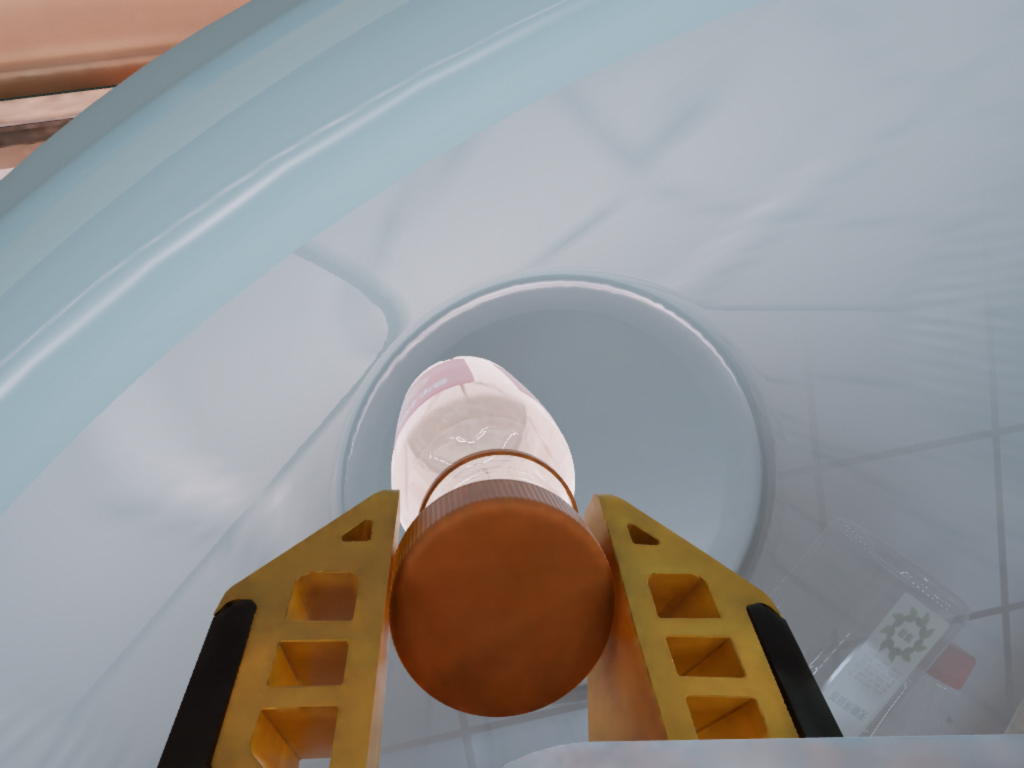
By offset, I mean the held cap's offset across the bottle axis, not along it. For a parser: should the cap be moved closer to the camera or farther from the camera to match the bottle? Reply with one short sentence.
It should be moved farther from the camera.
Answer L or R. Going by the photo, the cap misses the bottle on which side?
L
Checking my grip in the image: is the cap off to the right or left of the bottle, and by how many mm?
Left, 3.3 mm
